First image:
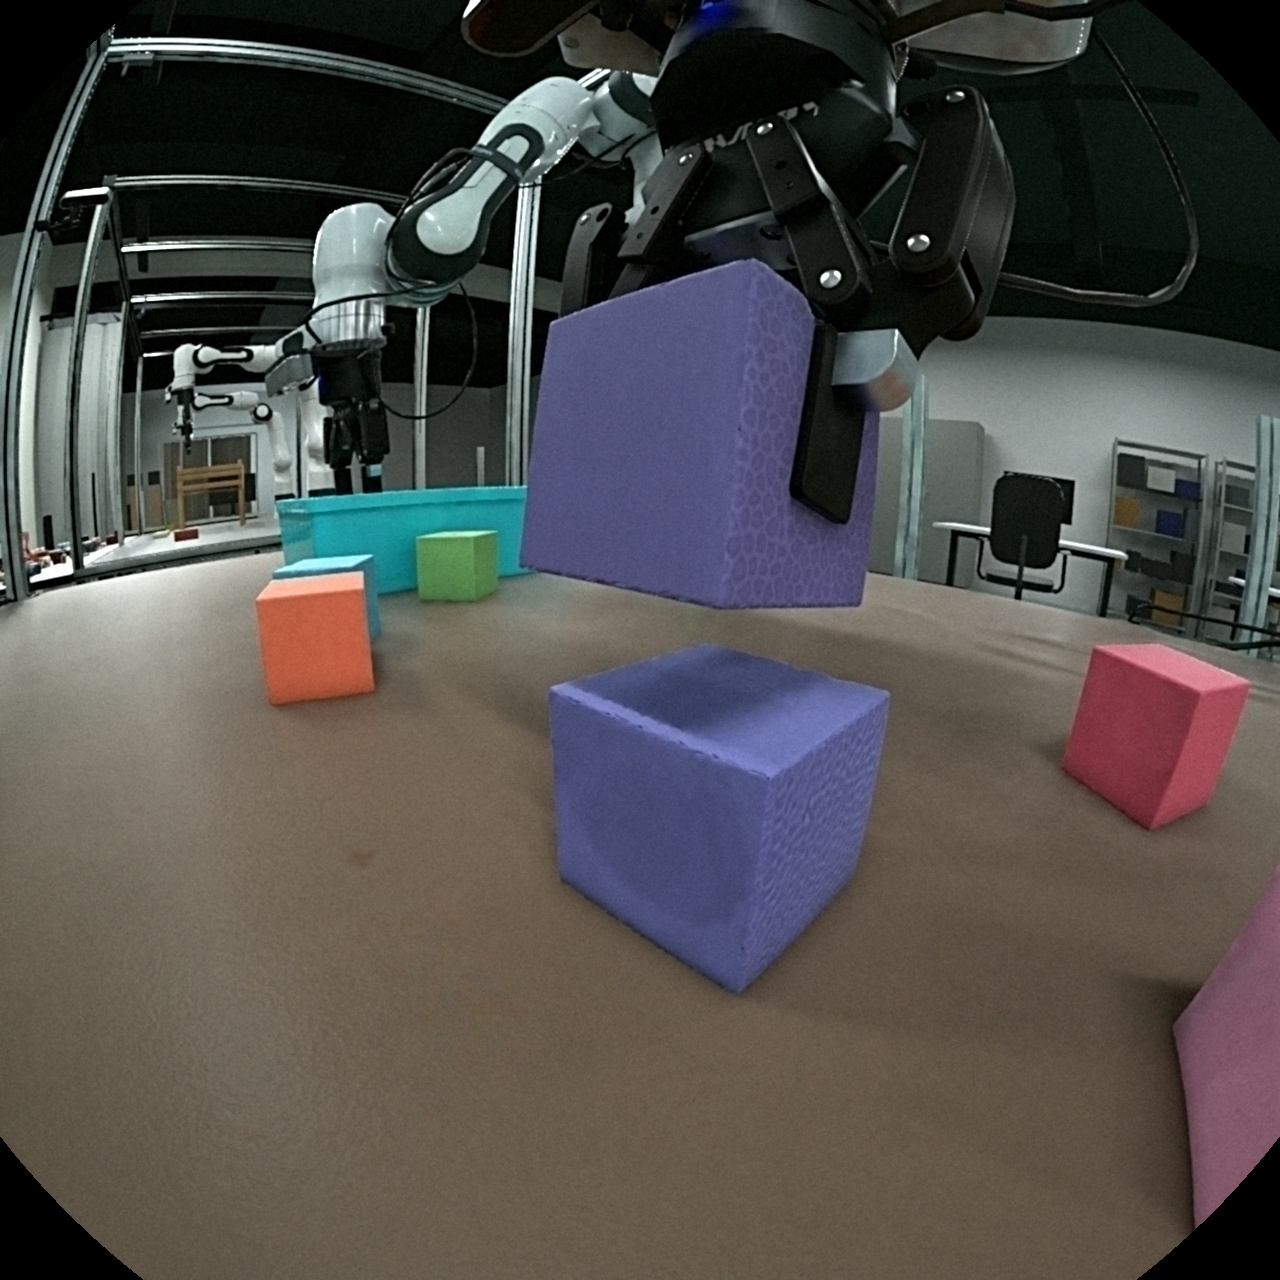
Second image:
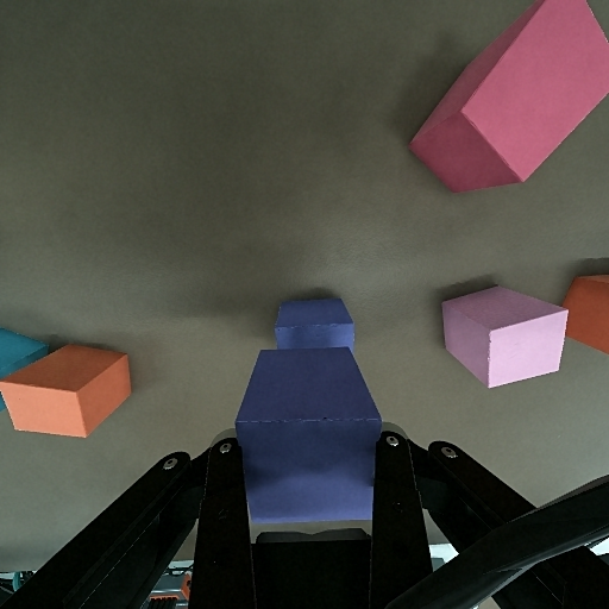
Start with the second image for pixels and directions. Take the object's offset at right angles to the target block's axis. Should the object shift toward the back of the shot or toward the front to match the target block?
Toward the front

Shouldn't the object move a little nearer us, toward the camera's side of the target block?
Yes

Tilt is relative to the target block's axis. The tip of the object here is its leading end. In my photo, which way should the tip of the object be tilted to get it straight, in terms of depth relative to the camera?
Toward the camera

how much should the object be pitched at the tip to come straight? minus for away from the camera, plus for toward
+7°

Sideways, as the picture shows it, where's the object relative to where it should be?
Too far left

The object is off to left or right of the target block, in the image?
Left
